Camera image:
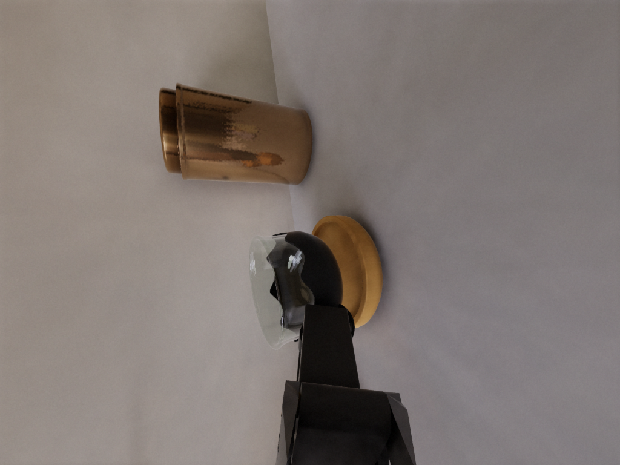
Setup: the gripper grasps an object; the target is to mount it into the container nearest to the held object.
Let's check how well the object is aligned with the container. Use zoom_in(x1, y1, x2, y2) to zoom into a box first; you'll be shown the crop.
zoom_in(240, 170, 470, 400)
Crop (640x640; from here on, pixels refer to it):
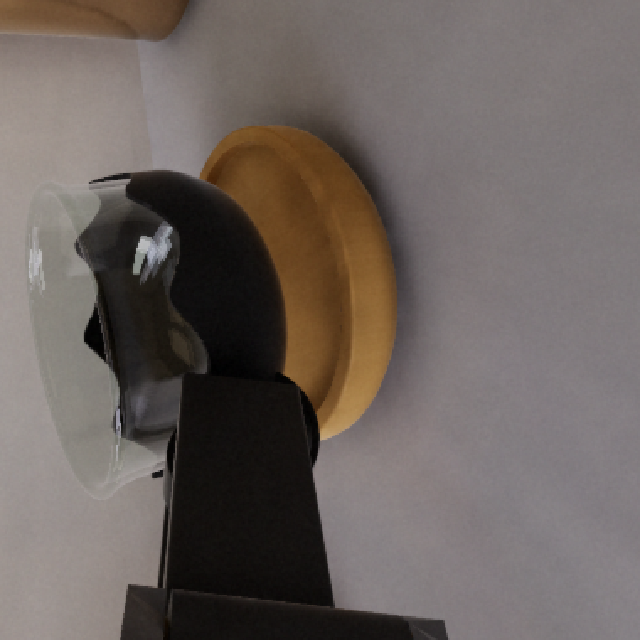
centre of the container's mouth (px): (252, 282)
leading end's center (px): (232, 296)
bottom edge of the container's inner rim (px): (274, 428)
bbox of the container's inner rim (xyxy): [193, 142, 339, 429]
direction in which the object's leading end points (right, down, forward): [0.89, -0.12, 0.44]
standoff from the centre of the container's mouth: 12.2 mm
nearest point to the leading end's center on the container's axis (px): (216, 286)
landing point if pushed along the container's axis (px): (270, 291)
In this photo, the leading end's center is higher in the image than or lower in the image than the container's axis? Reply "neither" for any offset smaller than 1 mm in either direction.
lower
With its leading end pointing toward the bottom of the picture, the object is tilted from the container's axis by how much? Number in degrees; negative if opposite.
-4
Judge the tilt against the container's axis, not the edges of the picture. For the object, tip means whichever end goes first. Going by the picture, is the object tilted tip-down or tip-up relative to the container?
tip-up
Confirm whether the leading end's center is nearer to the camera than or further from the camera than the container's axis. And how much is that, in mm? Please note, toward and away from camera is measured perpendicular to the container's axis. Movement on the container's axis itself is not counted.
nearer, 9.3 mm
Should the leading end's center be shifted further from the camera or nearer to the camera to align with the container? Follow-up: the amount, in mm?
further, 9.3 mm
